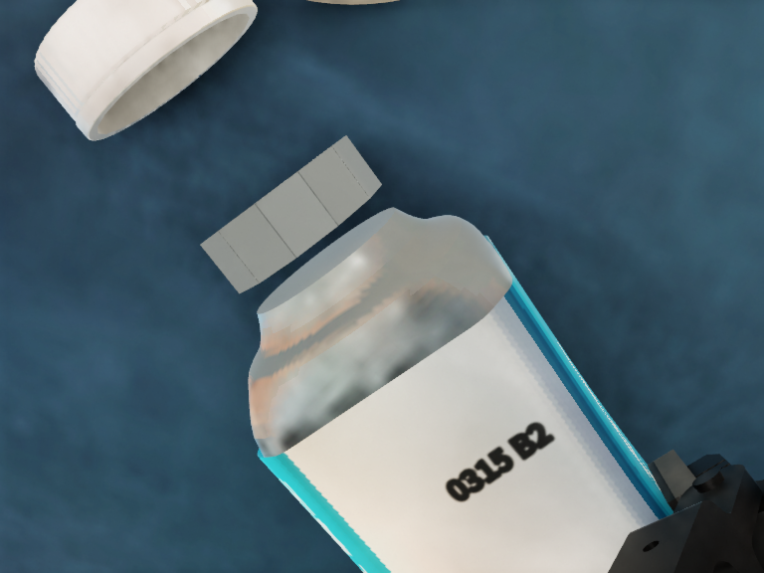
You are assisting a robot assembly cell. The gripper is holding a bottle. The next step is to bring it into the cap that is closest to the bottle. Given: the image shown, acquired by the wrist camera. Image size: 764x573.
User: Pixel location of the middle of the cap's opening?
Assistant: (174, 74)
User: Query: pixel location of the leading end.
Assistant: (272, 189)
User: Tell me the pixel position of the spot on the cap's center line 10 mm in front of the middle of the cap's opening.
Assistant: (210, 118)
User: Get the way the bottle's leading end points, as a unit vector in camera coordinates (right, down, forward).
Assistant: [-0.59, -0.78, -0.20]
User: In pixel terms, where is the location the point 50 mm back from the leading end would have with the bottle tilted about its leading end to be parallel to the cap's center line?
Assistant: (433, 387)
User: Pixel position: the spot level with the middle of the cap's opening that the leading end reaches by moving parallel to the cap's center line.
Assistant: (173, 67)
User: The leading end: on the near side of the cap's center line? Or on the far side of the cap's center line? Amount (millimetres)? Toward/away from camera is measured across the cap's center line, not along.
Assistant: near side, 6.5 mm
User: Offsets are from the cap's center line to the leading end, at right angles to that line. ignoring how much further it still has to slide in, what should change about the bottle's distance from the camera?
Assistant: make it farther
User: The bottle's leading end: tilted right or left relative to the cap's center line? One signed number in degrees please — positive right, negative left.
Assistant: 1
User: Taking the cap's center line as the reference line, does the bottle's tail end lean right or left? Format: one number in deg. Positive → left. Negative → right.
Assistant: 1
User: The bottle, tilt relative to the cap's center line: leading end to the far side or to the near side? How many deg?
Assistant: far side, 1 degree
